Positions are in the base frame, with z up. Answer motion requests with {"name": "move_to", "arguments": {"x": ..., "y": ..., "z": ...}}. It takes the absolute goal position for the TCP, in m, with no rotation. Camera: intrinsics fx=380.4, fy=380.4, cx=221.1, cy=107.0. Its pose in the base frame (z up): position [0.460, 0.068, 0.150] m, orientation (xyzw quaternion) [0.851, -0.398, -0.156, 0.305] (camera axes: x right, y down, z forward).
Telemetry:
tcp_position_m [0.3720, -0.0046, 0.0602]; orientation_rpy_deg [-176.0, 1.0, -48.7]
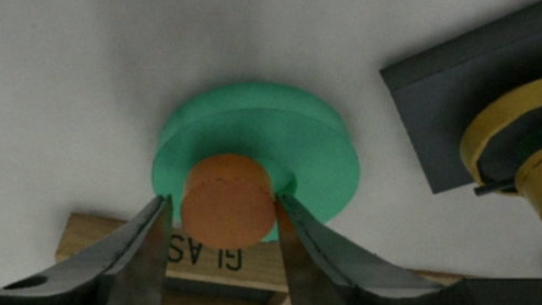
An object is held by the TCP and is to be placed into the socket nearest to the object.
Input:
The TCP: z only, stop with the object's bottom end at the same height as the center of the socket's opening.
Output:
{"name": "move_to", "arguments": {"x": 0.3720, "y": -0.0046, "z": 0.0519}}

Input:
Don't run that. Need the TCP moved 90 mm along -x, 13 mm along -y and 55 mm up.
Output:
{"name": "move_to", "arguments": {"x": 0.2820, "y": -0.0176, "z": 0.1152}}
